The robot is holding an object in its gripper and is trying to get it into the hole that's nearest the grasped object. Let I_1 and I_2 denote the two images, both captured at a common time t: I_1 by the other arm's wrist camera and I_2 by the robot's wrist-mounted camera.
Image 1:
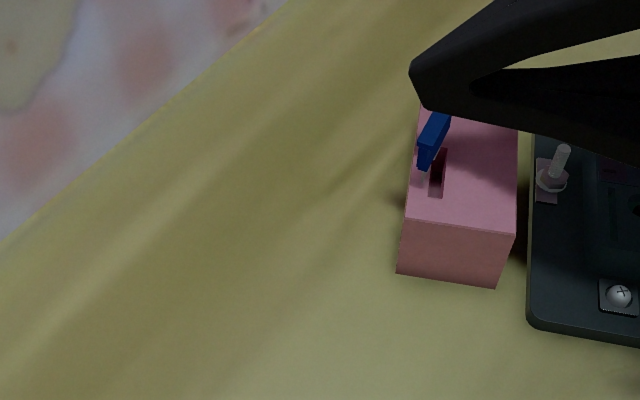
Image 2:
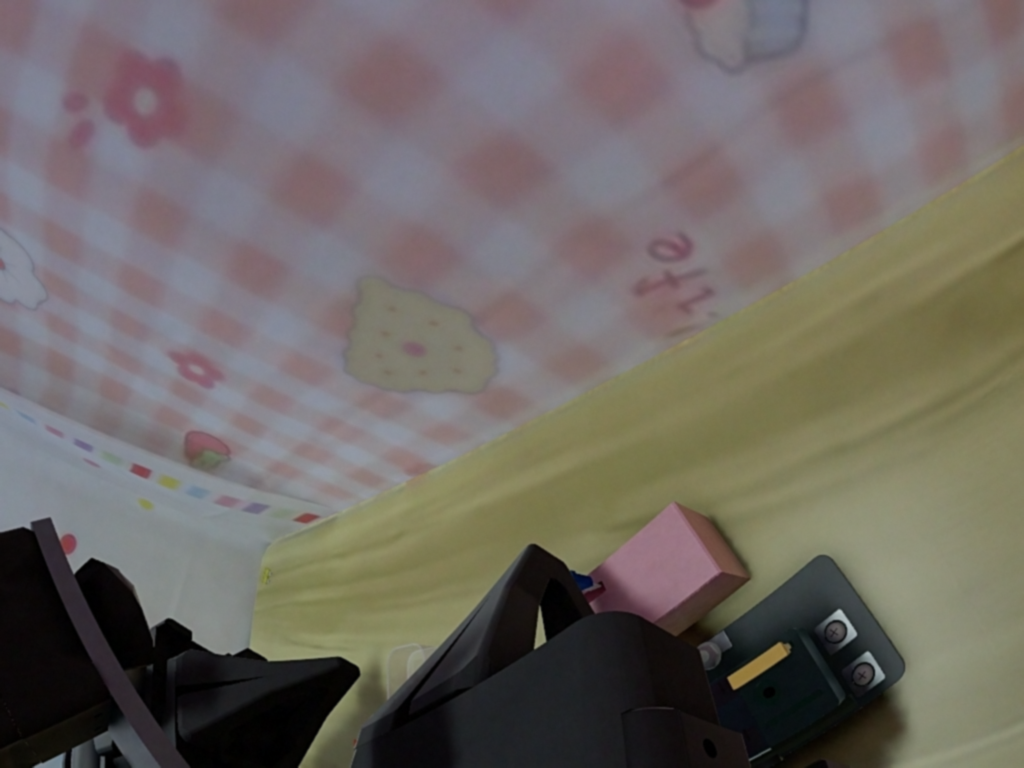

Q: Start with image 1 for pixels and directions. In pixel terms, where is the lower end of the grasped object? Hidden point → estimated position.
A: [430, 165]
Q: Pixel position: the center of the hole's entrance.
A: [437, 171]
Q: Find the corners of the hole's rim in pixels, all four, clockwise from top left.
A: [433, 145], [447, 148], [442, 199], [427, 196]
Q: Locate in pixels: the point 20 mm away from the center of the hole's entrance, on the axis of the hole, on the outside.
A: [448, 121]
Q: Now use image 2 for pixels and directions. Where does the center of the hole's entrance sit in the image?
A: [584, 600]
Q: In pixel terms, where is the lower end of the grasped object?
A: [585, 592]
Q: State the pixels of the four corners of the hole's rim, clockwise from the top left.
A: [563, 609], [601, 580], [606, 590], [567, 619]
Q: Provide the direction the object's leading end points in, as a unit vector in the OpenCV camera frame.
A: [0.71, 0.42, 0.56]
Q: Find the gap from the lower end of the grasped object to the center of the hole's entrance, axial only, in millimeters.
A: 0.1 mm
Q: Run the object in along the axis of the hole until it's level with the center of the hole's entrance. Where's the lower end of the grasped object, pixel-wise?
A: [585, 592]
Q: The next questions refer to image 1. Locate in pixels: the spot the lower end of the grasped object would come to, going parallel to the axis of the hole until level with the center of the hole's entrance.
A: [430, 165]
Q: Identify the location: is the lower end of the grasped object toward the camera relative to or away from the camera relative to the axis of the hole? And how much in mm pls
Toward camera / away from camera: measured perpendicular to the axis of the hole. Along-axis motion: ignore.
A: Away, 1.7 mm
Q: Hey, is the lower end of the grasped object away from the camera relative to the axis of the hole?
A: Yes
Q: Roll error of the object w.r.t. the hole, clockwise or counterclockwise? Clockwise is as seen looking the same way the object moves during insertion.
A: Clockwise
